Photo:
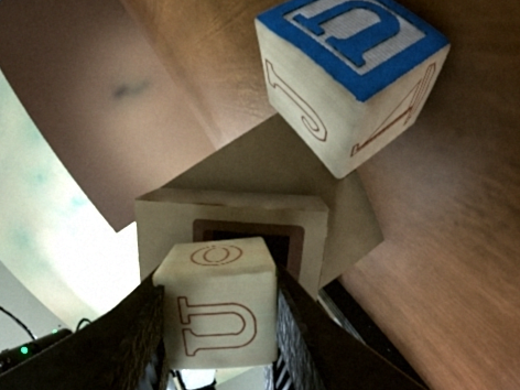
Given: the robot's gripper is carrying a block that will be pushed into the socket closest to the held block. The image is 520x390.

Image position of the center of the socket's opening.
(245, 274)
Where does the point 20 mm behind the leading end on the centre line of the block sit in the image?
(220, 308)
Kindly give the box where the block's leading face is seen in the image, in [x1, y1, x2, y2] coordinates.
[173, 235, 267, 321]
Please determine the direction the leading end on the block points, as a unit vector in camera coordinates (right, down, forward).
[0.09, -0.06, 0.99]
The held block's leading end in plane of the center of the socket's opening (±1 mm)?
No
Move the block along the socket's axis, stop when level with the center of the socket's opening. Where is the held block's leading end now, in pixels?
(225, 272)
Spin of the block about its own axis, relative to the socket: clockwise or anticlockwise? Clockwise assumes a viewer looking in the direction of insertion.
Anticlockwise
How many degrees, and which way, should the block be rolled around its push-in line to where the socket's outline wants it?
7.5° clockwise.
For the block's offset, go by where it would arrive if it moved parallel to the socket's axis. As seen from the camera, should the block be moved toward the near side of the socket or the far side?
near
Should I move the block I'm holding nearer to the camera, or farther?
I should move it nearer.
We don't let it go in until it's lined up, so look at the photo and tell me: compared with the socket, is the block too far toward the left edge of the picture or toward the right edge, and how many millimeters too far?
Toward the left edge, 6.8 mm
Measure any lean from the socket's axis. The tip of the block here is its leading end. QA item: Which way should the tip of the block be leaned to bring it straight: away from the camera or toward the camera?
The tip should be leaned 8.0° toward the camera.
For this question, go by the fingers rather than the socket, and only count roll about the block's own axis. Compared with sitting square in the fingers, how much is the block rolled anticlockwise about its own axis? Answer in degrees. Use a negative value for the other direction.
7.8
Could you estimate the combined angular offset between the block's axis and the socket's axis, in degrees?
10.9
